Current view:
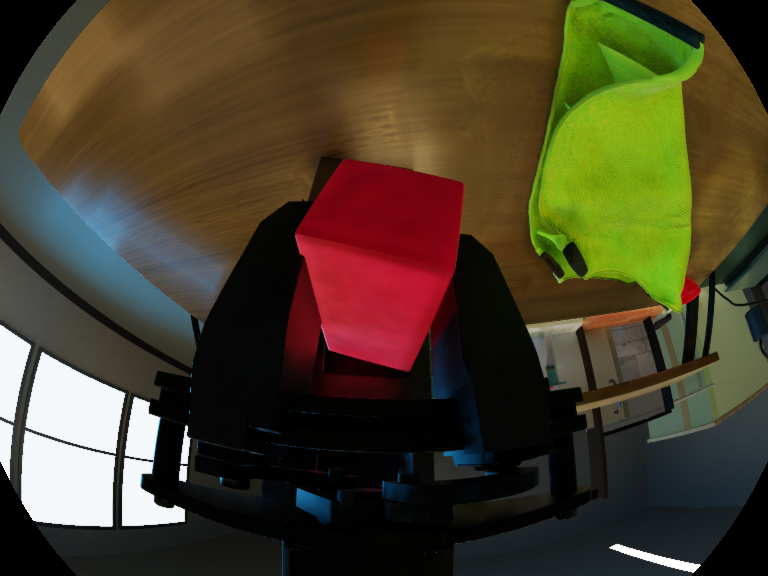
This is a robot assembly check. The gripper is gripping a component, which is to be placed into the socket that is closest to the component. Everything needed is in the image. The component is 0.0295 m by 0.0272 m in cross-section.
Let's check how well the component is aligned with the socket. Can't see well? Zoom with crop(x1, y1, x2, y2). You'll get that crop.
crop(190, 140, 510, 460)
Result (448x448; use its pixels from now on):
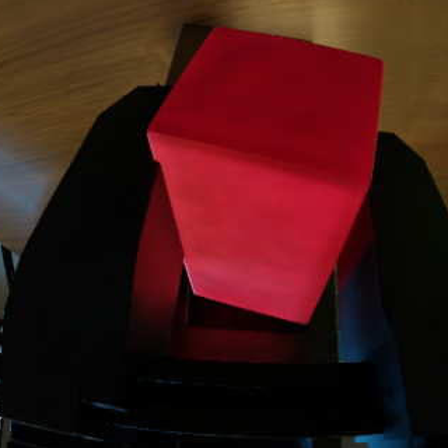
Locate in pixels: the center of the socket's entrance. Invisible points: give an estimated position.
[250, 276]
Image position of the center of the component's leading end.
[263, 263]
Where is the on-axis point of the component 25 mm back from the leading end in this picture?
[268, 212]
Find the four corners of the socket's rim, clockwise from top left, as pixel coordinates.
[195, 221], [306, 233], [310, 333], [184, 325]
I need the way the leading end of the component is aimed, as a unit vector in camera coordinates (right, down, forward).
[-0.05, 0.54, 0.84]
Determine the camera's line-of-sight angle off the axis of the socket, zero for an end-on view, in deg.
23
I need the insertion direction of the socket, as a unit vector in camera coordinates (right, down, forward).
[-0.19, 0.52, 0.83]
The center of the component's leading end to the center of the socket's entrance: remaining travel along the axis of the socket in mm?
3 mm
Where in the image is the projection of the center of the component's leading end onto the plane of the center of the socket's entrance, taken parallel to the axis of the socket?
[261, 268]
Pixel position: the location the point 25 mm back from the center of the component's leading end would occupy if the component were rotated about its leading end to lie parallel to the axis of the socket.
[284, 215]
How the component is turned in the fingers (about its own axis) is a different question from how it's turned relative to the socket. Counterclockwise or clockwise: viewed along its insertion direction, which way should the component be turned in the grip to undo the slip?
It should be turned counterclockwise in the grip.
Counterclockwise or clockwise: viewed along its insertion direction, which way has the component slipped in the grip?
It has slipped clockwise in the grip.
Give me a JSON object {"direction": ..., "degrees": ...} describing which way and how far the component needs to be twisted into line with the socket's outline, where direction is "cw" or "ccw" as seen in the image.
{"direction": "ccw", "degrees": 14}
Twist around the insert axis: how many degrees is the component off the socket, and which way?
14°, clockwise
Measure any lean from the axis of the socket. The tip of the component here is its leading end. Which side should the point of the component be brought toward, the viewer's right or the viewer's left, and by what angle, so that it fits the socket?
The viewer's left, 8°
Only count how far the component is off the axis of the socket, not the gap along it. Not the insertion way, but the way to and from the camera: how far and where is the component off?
3 mm too far from the camera
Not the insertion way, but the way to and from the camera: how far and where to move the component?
3 mm closer to the camera
